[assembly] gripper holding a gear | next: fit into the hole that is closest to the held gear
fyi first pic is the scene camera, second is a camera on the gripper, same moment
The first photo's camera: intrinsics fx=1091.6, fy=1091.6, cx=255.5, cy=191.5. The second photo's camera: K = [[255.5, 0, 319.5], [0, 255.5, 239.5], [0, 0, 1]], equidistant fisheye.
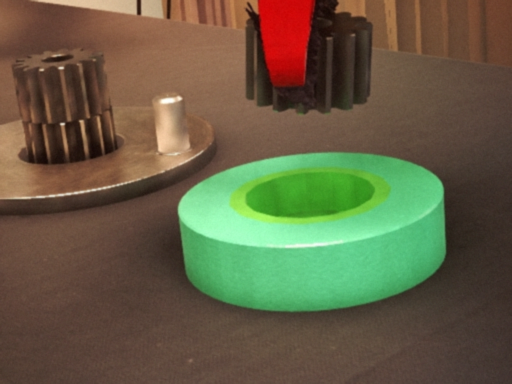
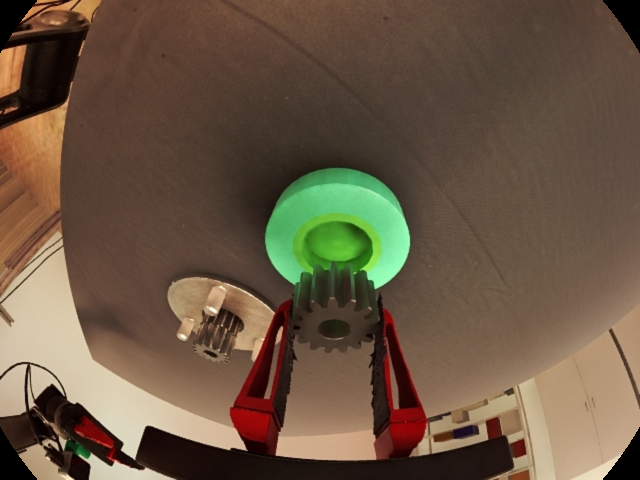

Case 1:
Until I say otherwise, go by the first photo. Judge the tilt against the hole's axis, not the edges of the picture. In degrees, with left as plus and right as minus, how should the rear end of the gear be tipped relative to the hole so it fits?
+5°
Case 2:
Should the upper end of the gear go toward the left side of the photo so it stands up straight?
Yes
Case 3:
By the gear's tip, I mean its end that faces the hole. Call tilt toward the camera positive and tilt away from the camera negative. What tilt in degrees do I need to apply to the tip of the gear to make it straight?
+2°
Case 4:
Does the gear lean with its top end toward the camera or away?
toward
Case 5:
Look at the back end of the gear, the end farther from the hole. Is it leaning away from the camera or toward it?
Toward it
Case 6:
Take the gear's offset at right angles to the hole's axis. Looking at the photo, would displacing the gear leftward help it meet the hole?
Yes
